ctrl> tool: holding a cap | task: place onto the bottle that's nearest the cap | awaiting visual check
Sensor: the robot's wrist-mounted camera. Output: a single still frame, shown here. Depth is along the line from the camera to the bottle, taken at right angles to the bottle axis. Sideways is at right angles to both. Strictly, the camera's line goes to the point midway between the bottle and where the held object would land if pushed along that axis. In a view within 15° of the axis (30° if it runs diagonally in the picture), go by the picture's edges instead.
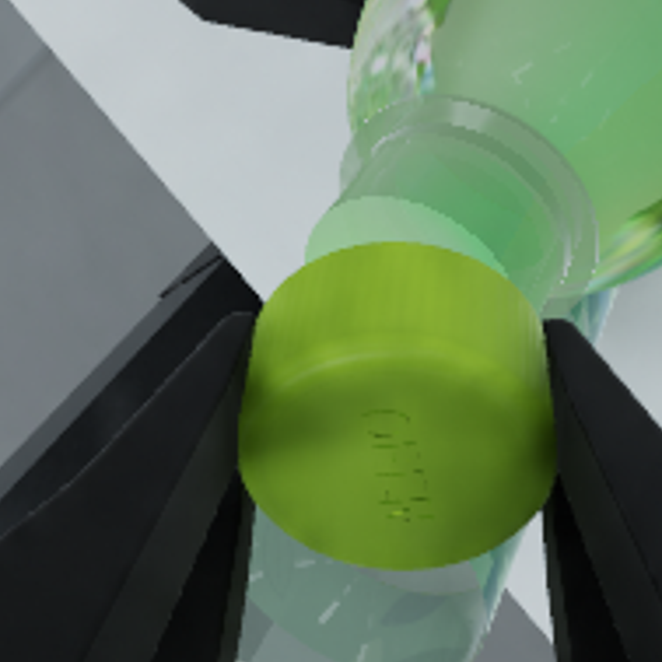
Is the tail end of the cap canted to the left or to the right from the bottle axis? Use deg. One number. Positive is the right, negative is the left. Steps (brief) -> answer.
Leading end at [398, 359]
10 mm back along its center line: [396, 438]
If it were straight, that would be at [356, 429]
The difference has a component of 38.9 px to the right
At about 10.88 px/mm, that's 38.9 / 10.88 = 3.6 mm
Its tail end leans asin(3.6 / 10) = 21° that way, so its leading end points to the left
Answer: 21

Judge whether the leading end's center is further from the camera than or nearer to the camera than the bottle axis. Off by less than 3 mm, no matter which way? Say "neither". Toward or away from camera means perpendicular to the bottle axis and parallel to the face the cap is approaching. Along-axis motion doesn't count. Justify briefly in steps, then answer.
Leading end at [398, 359], bottle at [409, 300]
Gap along the axis ≈ 6.0 mm
Pushed straight on, it lands at [421, 322]
Its miss has a component of 11.0 px further from the camera
Scale that way ≈ 6.64 px/mm
Offset = 11.0 / 6.64 = 1.7 mm
Answer: neither

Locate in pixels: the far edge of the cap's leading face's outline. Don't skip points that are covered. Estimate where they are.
[346, 453]
